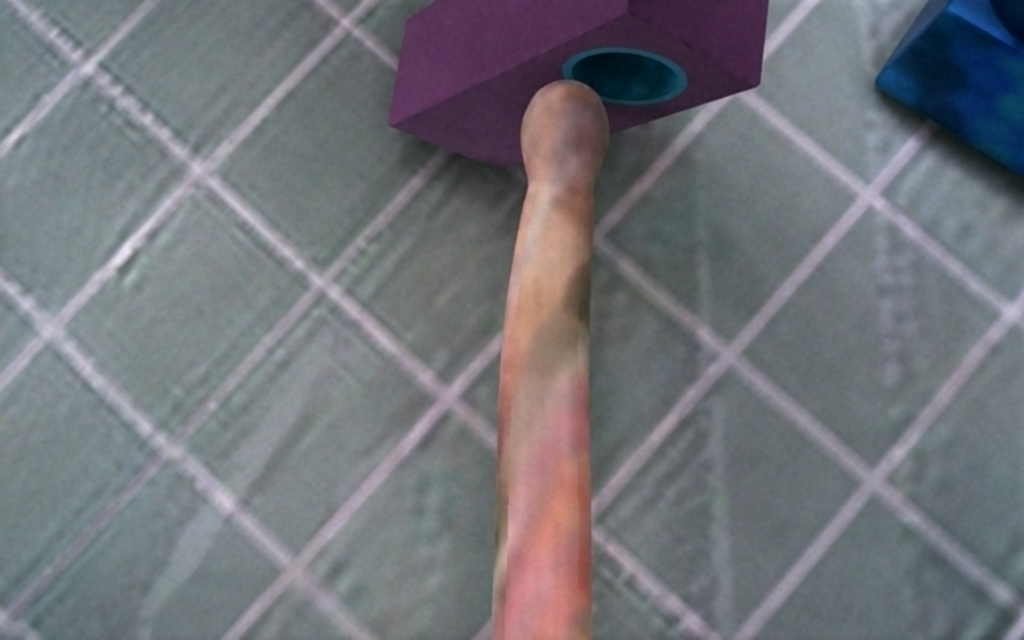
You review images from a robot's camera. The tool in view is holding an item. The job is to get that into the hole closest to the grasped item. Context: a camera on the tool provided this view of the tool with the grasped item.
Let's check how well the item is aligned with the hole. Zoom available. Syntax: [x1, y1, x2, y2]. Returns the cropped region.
[430, 0, 860, 430]
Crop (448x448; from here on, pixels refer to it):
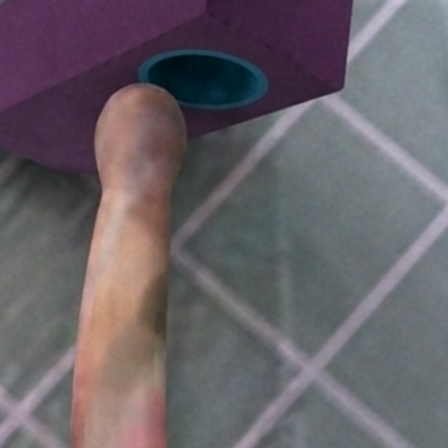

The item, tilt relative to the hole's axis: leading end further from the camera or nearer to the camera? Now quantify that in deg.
Further, 1.8 degrees

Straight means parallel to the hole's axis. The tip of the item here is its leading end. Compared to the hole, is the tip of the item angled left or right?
Left.

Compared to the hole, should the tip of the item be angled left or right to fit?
Right.
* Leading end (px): (142, 87)
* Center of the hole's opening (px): (202, 81)
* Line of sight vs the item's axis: 63.4 degrees
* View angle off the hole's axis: 64.4 degrees
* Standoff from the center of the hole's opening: 2.1 mm
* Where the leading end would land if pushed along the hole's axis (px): (144, 74)
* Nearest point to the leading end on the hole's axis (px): (200, 94)
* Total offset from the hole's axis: 9.1 mm
